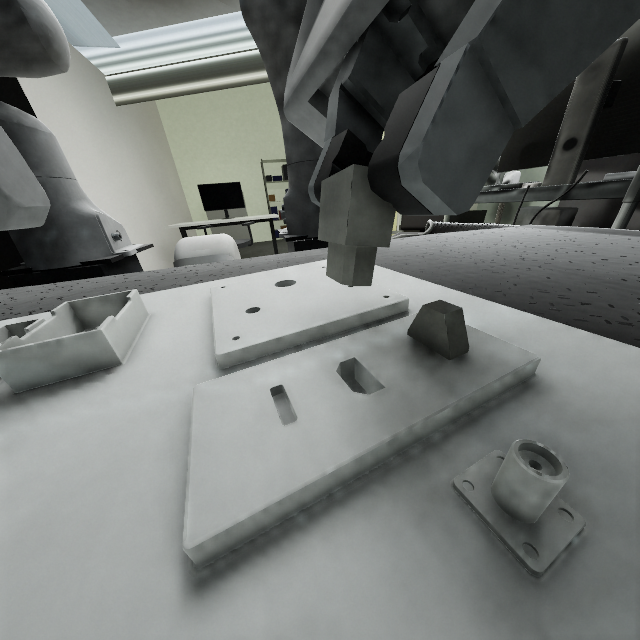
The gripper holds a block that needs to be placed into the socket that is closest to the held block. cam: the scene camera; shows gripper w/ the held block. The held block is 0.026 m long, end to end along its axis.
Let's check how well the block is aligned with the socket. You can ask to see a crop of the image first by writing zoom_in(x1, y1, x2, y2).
zoom_in(220, 40, 580, 400)
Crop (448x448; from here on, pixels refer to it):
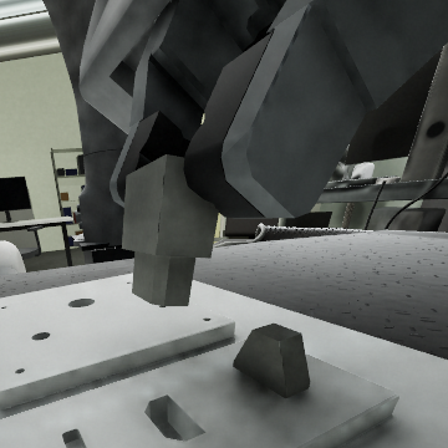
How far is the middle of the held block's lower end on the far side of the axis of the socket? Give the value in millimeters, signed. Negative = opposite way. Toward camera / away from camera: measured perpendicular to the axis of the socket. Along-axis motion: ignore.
3.4
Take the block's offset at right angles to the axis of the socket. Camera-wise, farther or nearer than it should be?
Farther
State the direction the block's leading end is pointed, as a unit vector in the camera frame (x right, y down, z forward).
[-0.07, 0.93, 0.36]
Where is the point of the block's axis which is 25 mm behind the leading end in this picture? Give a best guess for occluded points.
[169, 178]
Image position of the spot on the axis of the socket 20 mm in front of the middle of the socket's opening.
[169, 355]
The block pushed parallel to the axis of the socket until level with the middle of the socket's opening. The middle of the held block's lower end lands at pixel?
[159, 409]
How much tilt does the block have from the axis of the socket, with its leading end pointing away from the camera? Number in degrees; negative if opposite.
-7
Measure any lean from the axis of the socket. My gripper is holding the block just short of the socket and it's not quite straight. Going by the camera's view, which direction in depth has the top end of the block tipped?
Away from the camera
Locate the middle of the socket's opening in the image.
[169, 417]
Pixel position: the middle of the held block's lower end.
[156, 298]
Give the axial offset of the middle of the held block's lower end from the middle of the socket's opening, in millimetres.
34.0 mm
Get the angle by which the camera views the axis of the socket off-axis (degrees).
48 degrees
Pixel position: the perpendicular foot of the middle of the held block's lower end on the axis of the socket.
[169, 302]
